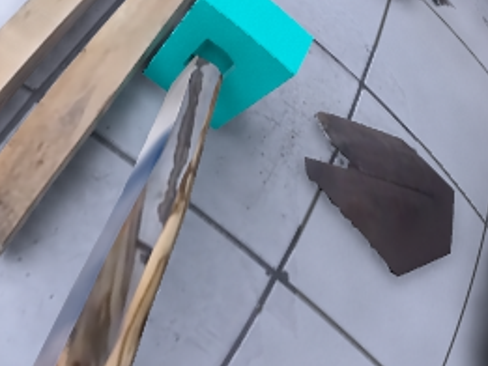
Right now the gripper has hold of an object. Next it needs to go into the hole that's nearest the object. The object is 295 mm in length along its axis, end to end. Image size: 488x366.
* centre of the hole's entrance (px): [209, 64]
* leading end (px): [198, 80]
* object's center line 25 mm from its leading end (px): [187, 109]
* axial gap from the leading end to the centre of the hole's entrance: 14.9 mm
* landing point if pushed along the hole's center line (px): [208, 63]
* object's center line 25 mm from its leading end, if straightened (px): [178, 110]

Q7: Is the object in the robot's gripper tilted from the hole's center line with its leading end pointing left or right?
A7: left

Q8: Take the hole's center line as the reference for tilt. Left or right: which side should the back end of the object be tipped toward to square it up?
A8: Left

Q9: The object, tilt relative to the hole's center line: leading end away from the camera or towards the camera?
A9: away

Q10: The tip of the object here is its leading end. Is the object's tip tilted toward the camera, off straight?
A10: No.
